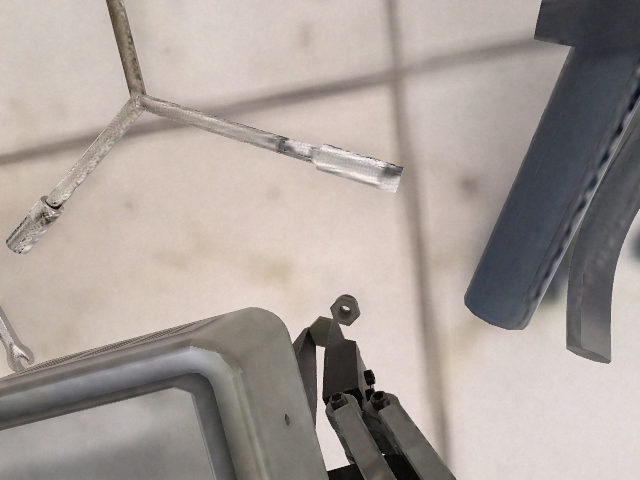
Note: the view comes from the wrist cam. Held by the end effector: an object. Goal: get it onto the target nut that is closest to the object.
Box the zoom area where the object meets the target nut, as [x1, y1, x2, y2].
[280, 270, 380, 370]
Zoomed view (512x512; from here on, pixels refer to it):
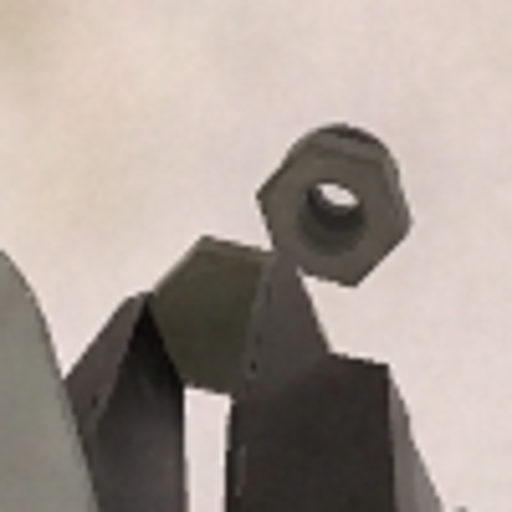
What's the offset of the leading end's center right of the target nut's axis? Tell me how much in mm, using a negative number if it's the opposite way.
-3.6
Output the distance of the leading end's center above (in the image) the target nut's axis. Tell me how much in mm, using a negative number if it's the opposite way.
0.3
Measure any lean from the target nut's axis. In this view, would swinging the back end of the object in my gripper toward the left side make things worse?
No
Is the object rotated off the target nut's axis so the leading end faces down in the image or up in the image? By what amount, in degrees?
up, 3 degrees
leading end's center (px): (230, 308)
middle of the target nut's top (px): (329, 217)
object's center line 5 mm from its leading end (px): (225, 330)
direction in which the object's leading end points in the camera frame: [0.10, -0.18, 0.98]
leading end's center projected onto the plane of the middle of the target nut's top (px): (295, 211)
